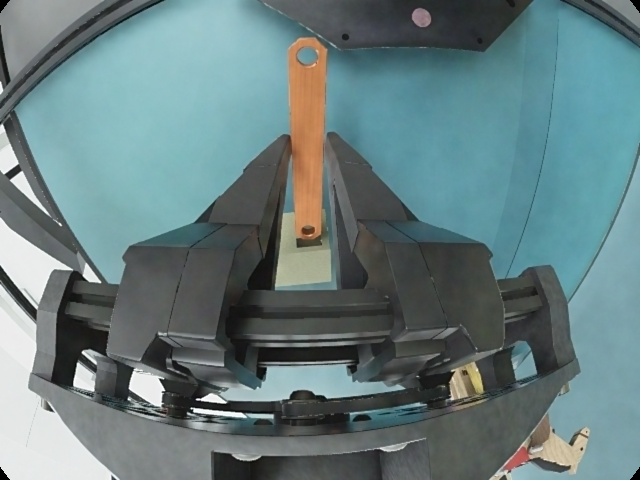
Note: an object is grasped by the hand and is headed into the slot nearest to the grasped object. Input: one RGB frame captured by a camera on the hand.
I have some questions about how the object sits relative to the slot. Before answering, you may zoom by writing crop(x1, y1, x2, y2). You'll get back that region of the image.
crop(260, 160, 370, 270)
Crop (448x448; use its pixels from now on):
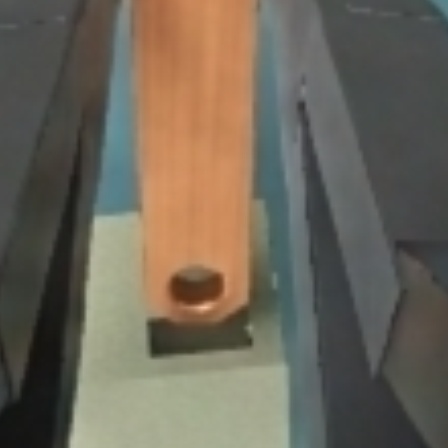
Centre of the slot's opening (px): (199, 333)
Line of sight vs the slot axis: 33.3°
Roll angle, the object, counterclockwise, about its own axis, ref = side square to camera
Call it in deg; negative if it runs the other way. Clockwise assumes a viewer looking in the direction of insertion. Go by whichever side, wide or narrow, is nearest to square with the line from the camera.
0.9
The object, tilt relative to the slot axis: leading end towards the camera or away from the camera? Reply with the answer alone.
Towards
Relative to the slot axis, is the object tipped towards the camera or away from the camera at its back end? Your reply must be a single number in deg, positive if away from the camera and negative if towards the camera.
8.5
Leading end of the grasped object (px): (196, 308)
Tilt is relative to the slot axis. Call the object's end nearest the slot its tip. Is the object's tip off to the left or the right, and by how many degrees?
The left, 5.2°
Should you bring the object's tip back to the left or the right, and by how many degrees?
The right, 5.2°
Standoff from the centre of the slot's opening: 2.4 mm
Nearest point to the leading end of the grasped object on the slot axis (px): (197, 324)
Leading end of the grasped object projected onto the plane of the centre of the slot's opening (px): (198, 318)
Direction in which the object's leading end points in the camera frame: [-0.02, 0.67, 0.74]
